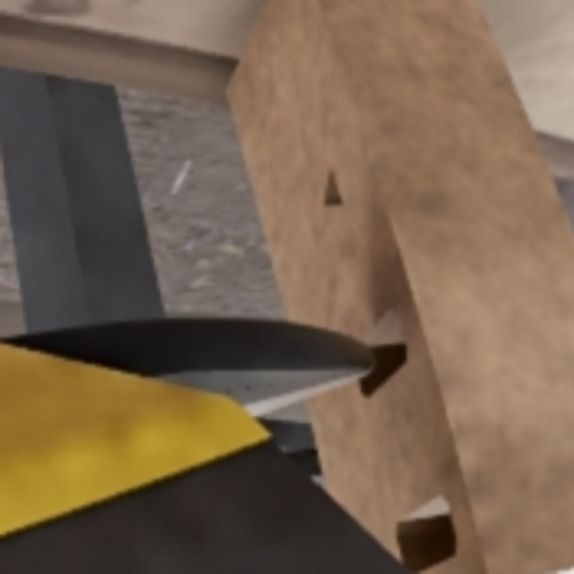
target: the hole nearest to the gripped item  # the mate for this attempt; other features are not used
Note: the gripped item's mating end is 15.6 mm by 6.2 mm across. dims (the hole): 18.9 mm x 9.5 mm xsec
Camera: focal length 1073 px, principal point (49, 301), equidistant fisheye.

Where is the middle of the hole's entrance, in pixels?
(378, 355)
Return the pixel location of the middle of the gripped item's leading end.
(366, 357)
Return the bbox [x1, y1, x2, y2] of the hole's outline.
[350, 304, 410, 402]
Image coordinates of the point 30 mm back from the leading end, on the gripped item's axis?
(235, 378)
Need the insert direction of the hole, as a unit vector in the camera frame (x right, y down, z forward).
[0.98, -0.07, 0.18]
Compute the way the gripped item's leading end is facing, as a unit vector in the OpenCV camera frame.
[0.83, -0.07, 0.55]
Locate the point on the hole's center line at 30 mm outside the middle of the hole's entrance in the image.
(208, 372)
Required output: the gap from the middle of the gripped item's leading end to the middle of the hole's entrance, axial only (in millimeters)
2.3 mm
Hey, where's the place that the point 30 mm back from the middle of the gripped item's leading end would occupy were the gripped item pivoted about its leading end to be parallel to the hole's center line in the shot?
(194, 374)
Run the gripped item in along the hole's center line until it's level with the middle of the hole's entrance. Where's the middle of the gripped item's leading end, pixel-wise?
(379, 356)
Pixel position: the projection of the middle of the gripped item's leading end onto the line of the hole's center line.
(366, 356)
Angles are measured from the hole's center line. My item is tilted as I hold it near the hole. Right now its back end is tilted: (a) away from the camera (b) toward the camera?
b
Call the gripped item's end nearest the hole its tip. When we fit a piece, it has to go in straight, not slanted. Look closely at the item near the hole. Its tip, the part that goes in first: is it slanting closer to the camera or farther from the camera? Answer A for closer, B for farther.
B
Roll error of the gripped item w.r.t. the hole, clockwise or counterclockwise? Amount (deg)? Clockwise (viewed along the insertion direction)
Counterclockwise, 5°
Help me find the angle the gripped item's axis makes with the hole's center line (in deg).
23°
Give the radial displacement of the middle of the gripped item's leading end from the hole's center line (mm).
0.1 mm
